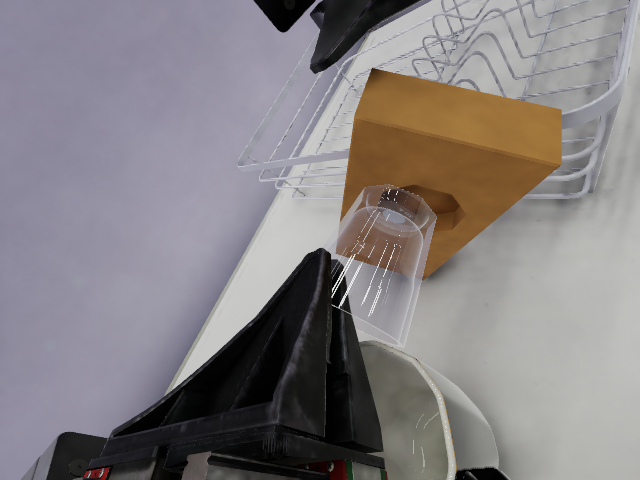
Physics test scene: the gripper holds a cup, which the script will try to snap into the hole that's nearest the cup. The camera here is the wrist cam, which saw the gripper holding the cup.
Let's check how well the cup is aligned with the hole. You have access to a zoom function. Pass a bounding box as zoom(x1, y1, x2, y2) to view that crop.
zoom(230, 80, 500, 350)
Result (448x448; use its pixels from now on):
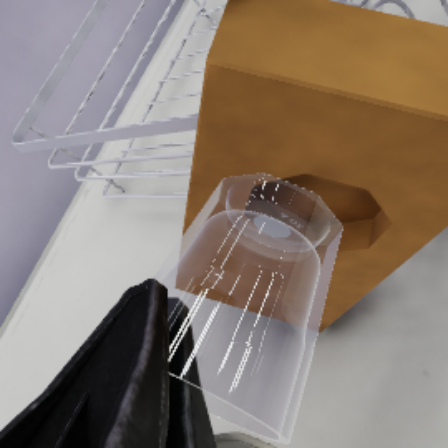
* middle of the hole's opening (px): (312, 218)
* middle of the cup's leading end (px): (276, 212)
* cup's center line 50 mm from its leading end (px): (220, 335)
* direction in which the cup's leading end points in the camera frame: [0.45, -0.85, 0.28]
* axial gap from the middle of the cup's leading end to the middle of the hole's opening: 6 mm
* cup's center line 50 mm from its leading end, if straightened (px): (244, 341)
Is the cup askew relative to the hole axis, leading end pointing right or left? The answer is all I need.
right
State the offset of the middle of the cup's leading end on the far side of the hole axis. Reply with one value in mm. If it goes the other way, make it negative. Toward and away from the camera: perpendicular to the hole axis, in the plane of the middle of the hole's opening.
-8
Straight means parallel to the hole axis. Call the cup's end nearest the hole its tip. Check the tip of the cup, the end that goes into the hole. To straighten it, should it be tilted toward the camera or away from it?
Away from it
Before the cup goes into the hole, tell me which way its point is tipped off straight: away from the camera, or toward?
Toward
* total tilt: 10°
